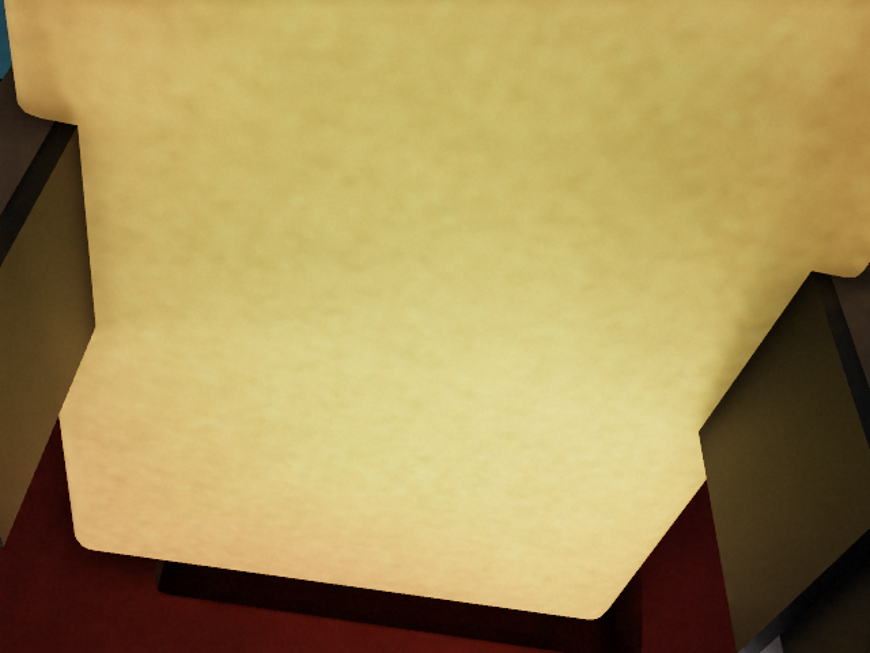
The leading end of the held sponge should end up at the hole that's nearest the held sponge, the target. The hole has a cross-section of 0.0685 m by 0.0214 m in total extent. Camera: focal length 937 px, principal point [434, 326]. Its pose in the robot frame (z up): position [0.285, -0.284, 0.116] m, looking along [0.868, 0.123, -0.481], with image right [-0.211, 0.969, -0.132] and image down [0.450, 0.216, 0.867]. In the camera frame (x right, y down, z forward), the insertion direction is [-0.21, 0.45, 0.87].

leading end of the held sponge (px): [354, 520]
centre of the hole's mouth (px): [413, 551]
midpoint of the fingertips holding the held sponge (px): [439, 206]
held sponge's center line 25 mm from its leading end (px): [381, 408]
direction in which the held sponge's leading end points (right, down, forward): [-0.19, 0.66, 0.73]
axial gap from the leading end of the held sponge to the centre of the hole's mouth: 7.7 mm
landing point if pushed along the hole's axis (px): [346, 535]
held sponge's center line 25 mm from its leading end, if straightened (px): [385, 459]
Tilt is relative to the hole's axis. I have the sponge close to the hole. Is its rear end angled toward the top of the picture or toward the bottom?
Top
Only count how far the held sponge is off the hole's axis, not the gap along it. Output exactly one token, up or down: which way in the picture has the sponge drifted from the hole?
up
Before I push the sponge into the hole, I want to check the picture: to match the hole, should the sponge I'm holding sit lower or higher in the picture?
lower
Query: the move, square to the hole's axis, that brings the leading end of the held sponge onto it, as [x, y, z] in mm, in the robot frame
[0.0, 9.7, 0.4]
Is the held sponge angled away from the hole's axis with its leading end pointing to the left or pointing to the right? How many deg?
1° right
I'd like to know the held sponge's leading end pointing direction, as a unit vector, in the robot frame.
[0.97, 0.05, 0.25]
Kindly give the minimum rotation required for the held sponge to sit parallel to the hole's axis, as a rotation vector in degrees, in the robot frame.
[0, 14, -3]
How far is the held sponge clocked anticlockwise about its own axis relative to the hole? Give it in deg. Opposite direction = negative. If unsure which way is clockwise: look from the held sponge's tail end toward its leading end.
0
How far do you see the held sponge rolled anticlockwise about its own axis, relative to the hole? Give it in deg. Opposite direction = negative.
0
